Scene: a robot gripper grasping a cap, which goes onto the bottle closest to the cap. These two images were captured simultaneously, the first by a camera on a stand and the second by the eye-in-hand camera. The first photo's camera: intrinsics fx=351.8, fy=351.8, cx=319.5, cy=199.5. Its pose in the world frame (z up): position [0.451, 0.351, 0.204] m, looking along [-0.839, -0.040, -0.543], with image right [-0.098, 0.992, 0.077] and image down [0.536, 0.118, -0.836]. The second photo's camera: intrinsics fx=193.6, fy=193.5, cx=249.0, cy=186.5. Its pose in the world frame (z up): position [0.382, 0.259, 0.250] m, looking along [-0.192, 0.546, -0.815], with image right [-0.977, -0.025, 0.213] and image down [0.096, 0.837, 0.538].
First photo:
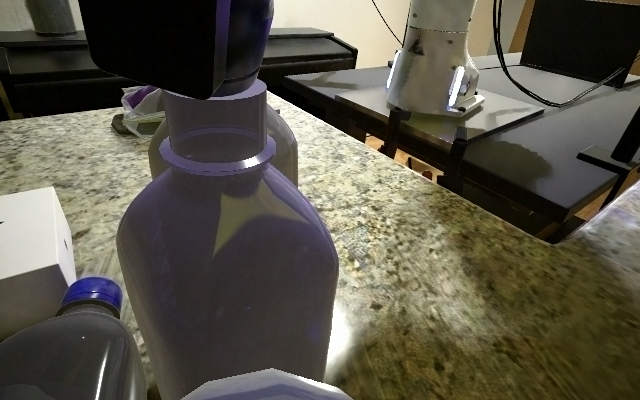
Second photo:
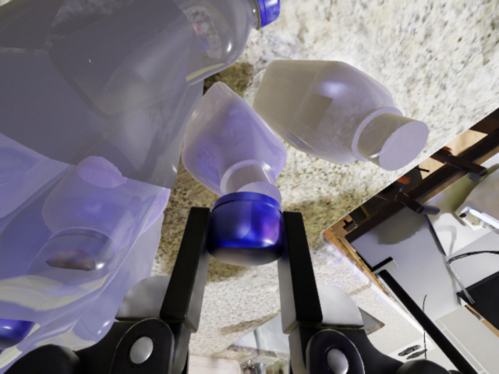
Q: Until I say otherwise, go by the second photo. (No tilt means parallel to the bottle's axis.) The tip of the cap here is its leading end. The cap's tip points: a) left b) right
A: b
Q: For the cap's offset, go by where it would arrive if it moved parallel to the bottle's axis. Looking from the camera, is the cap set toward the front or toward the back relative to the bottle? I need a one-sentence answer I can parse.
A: It is set toward the front.
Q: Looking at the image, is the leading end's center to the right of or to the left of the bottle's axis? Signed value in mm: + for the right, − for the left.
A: -5
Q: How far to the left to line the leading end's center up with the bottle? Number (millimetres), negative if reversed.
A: -5
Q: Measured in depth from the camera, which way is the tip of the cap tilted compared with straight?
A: Toward the camera
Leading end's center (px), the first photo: (191, 54)
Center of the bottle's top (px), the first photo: (215, 84)
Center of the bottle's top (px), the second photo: (256, 204)
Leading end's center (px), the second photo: (247, 212)
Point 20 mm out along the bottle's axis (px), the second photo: (268, 234)
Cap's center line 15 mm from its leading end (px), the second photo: (245, 245)
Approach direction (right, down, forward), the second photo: [-0.21, -0.54, 0.82]
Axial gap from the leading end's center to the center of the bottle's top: 8 mm
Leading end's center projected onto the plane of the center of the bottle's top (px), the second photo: (243, 201)
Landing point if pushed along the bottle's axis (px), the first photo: (195, 89)
